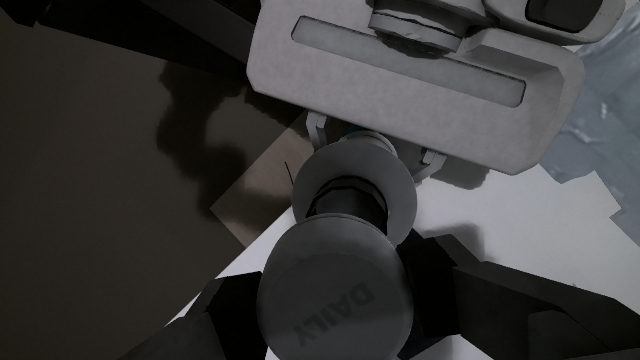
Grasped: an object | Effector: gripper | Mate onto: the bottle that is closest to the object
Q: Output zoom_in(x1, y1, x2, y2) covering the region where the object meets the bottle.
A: zoom_in(190, 120, 430, 360)
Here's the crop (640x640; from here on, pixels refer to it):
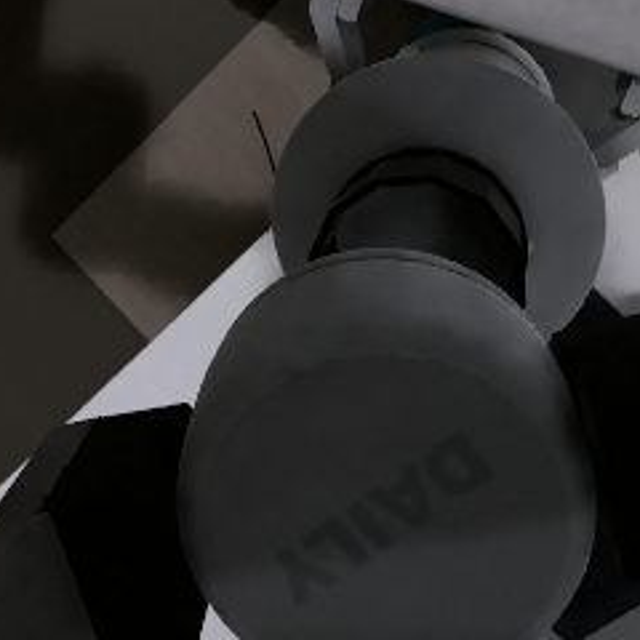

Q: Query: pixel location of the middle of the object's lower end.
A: (382, 417)

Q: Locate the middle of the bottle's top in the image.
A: (414, 280)

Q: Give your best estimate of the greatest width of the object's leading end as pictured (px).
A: 356 px

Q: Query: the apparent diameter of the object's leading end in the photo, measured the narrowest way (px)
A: 328 px

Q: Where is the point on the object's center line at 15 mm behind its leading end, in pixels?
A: (383, 500)

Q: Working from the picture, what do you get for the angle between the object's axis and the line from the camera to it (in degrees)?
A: 29°

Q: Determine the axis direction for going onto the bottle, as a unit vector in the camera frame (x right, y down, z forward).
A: [0.19, -0.21, 0.96]

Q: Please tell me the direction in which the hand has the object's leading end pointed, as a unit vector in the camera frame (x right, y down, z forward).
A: [0.04, -0.17, 0.98]

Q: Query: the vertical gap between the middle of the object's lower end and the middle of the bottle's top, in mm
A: 33.8 mm

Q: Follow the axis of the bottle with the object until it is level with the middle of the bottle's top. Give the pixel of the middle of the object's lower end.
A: (414, 300)

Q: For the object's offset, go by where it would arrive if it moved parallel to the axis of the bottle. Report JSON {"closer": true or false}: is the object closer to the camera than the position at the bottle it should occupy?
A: {"closer": false}

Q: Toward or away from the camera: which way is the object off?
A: Away from the camera

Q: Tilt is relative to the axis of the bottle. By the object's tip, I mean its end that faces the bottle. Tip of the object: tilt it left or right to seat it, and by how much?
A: Right by 8°

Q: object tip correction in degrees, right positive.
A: 8

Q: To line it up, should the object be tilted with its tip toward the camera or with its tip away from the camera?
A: Tilt it 5° with its tip toward the camera.

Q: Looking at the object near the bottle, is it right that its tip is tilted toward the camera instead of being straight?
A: No
